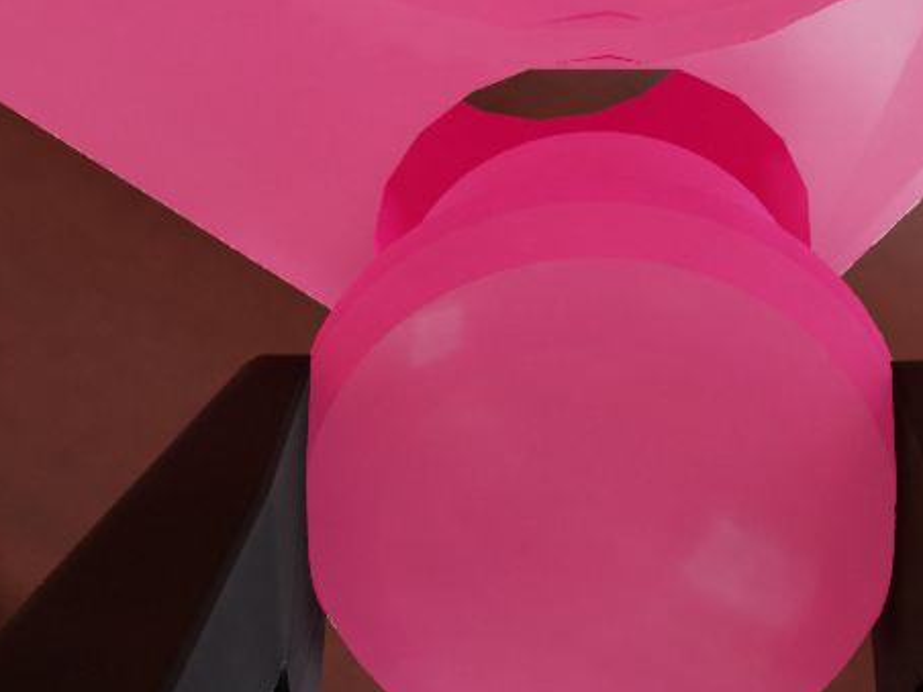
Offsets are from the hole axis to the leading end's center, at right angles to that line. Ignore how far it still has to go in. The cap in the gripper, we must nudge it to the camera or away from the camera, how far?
To the camera, 2 mm.

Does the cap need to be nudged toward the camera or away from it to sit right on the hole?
Toward it

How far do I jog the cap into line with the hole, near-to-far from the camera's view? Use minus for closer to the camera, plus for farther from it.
-2 mm

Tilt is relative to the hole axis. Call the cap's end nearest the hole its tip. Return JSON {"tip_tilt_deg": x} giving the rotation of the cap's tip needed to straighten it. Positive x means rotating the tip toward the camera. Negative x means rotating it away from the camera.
{"tip_tilt_deg": 10}

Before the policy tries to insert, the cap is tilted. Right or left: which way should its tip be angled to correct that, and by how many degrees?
Left, 4 degrees
